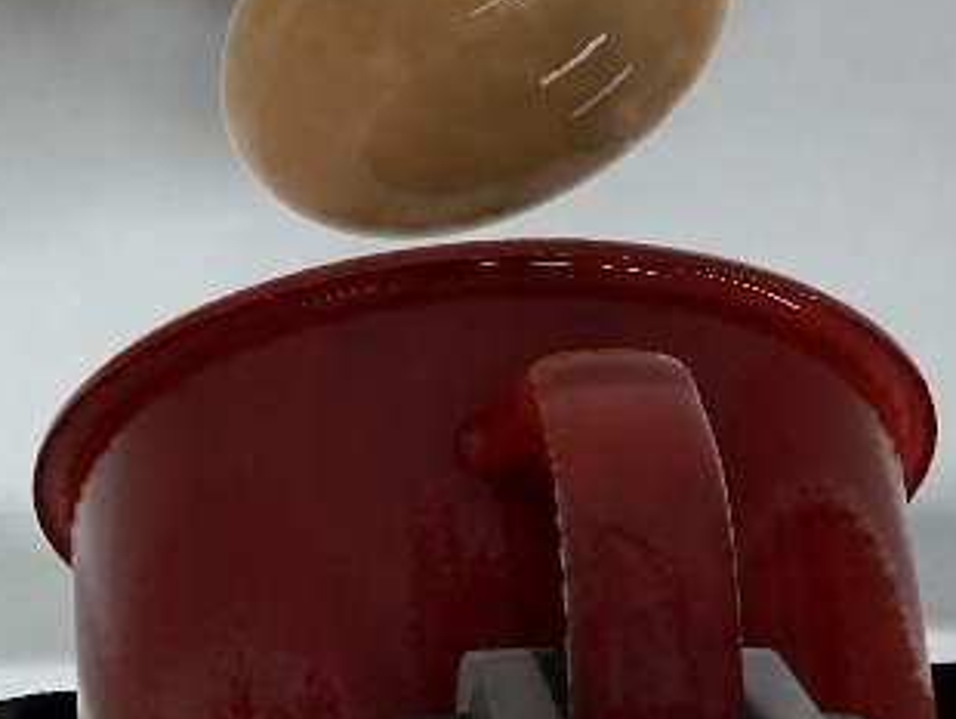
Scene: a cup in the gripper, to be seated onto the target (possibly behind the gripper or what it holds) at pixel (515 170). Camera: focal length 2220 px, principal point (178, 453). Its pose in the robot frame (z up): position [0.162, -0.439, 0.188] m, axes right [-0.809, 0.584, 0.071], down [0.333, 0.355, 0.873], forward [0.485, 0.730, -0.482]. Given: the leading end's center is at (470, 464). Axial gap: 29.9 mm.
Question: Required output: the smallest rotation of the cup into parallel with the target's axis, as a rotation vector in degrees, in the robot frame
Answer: [-1, -3, 0]

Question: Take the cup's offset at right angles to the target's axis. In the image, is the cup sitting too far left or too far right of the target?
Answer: Left

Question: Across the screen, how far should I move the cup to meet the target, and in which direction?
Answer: 9.8 mm to the right

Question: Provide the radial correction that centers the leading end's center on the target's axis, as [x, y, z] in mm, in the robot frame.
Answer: [-12.4, -3.9, 0.0]

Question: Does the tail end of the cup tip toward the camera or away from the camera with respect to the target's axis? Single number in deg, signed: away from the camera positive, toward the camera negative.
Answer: 1

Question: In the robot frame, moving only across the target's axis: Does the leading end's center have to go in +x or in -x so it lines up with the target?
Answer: -x

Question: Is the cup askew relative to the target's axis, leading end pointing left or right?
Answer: right

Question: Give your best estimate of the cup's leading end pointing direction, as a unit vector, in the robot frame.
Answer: [-0.05, 0.01, -1.00]

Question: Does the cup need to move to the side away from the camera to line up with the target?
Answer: No

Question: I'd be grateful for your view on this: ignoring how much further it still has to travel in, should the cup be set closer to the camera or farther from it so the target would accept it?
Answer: closer

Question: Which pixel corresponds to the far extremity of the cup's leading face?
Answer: (504, 630)

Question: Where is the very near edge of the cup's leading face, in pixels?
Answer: (421, 231)

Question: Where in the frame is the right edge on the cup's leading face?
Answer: (919, 414)

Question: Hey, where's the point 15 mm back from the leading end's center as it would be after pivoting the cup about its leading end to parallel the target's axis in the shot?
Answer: (490, 594)

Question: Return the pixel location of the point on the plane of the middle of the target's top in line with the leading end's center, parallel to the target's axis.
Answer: (434, 230)

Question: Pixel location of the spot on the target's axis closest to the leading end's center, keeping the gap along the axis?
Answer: (558, 410)
